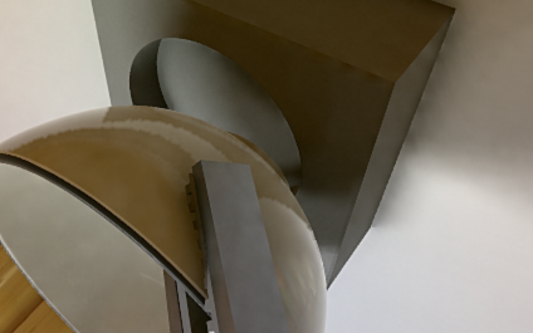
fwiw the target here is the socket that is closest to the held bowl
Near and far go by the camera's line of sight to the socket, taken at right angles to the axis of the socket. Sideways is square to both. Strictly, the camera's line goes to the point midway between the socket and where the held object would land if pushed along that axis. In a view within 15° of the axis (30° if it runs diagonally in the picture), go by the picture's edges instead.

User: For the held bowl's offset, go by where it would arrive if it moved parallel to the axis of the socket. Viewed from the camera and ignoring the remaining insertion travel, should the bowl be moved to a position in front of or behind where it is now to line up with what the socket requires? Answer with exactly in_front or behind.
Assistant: behind

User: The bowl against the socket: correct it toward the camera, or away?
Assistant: away

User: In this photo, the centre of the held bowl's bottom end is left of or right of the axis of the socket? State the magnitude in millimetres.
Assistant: right, 19 mm

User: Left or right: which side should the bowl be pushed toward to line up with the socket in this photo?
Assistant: left

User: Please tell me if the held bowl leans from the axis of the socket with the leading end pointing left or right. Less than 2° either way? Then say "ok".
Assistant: ok

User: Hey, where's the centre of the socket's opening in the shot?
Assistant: (208, 134)

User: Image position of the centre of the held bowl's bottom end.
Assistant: (240, 178)

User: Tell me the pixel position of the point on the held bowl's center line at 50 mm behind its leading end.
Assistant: (145, 282)

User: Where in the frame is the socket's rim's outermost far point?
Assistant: (175, 172)

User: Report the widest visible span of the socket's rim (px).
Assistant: 213 px

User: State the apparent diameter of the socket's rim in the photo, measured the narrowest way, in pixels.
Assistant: 122 px

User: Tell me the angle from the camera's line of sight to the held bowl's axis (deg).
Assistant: 57°

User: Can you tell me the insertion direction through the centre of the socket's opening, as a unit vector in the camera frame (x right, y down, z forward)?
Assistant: [0.62, -0.62, 0.48]

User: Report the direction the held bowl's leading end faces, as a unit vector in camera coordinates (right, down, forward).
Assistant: [0.62, -0.62, 0.49]

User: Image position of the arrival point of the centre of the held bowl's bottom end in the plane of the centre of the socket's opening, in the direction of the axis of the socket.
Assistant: (260, 156)

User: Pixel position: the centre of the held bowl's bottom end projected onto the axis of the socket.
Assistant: (188, 153)

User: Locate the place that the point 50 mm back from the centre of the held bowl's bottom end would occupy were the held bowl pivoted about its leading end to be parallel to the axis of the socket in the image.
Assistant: (144, 281)
